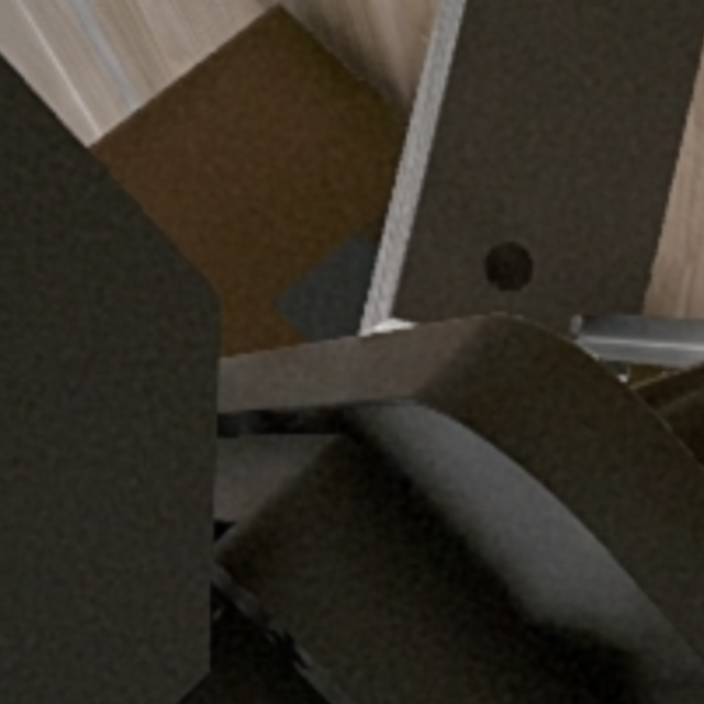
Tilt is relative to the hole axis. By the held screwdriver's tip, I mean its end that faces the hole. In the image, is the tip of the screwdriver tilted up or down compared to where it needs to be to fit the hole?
up
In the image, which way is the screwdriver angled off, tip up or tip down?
Tip up
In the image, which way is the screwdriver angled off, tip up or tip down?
Tip up
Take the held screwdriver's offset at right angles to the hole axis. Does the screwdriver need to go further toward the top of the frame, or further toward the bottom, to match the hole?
Further toward the top
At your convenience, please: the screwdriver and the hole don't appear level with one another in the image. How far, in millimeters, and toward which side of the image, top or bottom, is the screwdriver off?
Toward the bottom, 9.5 mm
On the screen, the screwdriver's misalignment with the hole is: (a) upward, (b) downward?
(b) downward
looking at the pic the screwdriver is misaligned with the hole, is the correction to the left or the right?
to the left
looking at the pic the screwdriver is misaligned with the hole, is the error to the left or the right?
to the right
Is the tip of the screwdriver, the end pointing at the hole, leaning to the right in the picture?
No
